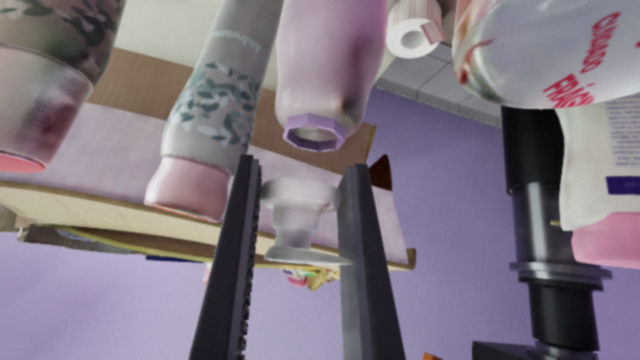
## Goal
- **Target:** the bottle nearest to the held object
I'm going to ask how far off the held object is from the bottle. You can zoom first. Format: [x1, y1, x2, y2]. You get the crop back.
[210, 50, 420, 260]
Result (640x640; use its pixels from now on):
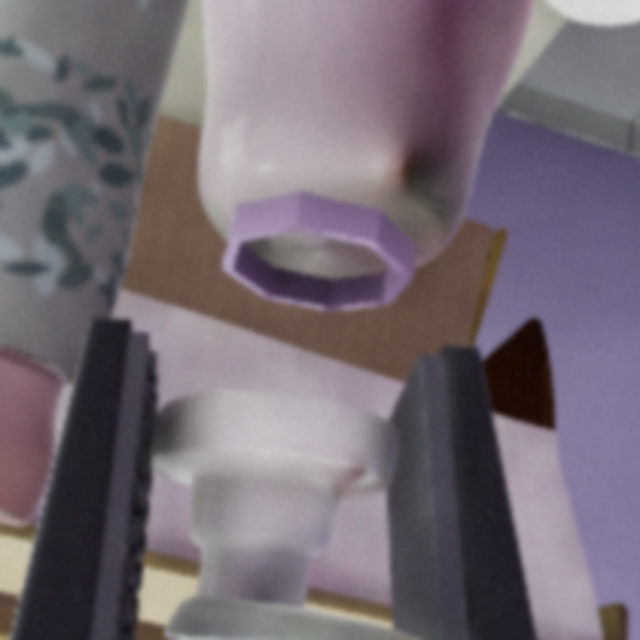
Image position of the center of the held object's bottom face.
x=280, y=422
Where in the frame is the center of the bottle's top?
x=315, y=274
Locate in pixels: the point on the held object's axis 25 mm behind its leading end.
x=261, y=620
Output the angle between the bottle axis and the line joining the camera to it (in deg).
65.2°
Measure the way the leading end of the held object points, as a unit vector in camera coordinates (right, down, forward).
[0.08, -0.95, 0.29]
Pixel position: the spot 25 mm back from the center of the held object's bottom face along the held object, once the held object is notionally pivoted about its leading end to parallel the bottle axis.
x=249, y=619
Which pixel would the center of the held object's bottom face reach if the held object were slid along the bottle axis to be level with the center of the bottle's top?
x=303, y=273
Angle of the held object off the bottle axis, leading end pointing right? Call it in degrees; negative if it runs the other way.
-3.1
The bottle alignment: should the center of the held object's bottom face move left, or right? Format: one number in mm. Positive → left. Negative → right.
-1.7
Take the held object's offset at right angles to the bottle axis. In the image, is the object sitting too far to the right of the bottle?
No
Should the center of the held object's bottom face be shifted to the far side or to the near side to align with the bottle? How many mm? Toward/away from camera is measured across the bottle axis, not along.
Near side, 0.5 mm
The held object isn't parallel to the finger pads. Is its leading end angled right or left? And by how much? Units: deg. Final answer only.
Right, 2.8°
